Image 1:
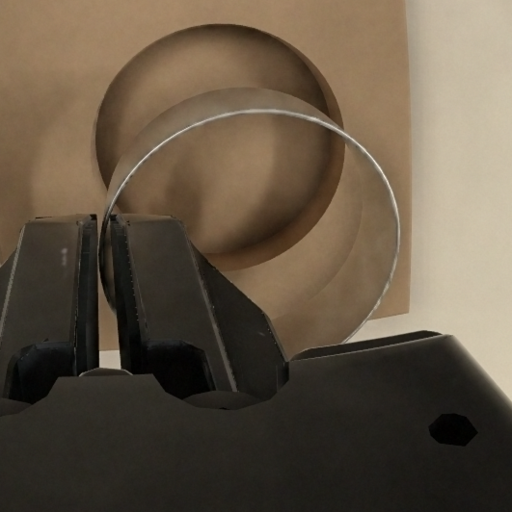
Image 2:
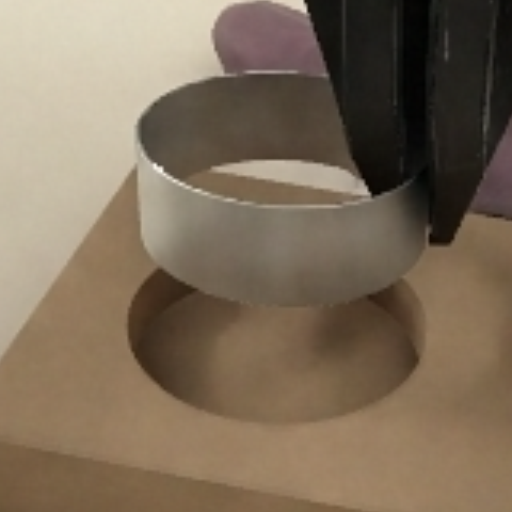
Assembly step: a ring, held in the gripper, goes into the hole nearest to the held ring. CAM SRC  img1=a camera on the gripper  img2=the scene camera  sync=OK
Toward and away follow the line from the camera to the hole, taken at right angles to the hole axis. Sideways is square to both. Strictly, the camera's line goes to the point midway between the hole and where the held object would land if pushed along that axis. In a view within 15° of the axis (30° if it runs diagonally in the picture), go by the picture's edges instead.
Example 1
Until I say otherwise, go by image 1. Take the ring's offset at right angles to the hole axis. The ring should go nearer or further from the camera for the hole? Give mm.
Nearer, 9.0 mm.

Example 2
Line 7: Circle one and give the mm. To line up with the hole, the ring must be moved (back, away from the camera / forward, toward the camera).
Forward, toward the camera, 9.0 mm

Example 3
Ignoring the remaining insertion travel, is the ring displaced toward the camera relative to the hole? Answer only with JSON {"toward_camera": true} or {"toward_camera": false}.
{"toward_camera": false}

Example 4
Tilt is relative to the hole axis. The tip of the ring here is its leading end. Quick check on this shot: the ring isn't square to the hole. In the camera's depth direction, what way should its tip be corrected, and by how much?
Away from the camera, 3°

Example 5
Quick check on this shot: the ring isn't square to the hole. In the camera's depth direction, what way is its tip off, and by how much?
Toward the camera, 3°
